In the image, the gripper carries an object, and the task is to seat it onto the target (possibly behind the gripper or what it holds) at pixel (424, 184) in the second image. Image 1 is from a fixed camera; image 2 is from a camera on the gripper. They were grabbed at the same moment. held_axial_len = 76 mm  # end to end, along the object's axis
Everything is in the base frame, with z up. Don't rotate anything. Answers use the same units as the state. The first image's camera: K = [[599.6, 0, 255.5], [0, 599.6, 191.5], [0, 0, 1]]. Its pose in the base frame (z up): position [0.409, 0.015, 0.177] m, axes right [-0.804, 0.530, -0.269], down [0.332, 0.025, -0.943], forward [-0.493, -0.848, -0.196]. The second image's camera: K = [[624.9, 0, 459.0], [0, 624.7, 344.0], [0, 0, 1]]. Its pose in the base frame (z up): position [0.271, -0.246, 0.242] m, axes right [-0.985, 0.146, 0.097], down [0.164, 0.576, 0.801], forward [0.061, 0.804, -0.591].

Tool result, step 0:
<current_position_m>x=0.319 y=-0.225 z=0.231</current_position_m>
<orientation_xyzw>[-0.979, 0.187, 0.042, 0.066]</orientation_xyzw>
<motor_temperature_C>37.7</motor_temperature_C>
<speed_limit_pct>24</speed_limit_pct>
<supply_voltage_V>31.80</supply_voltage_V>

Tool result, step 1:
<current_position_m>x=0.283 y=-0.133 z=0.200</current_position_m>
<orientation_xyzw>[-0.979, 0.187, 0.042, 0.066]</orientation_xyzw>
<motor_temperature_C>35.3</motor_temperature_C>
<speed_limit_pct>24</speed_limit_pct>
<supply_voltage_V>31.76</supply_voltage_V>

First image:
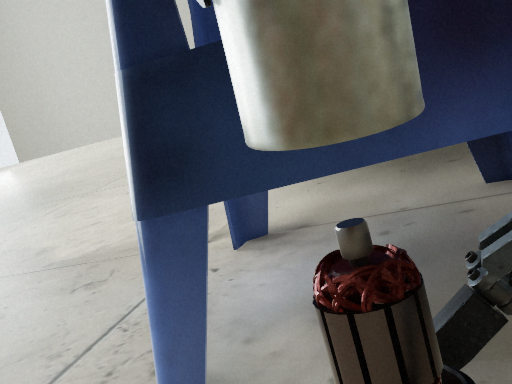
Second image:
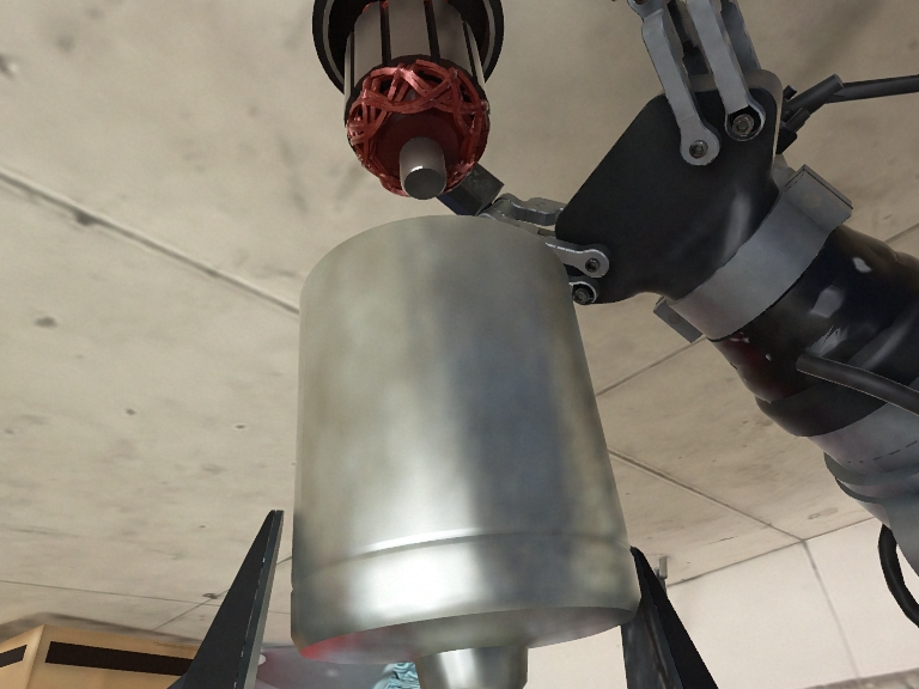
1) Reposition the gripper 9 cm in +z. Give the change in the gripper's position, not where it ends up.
x=0.000 y=0.000 z=0.090

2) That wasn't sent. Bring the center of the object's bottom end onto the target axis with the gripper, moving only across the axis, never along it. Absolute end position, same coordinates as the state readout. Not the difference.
x=0.282 y=-0.138 z=0.200
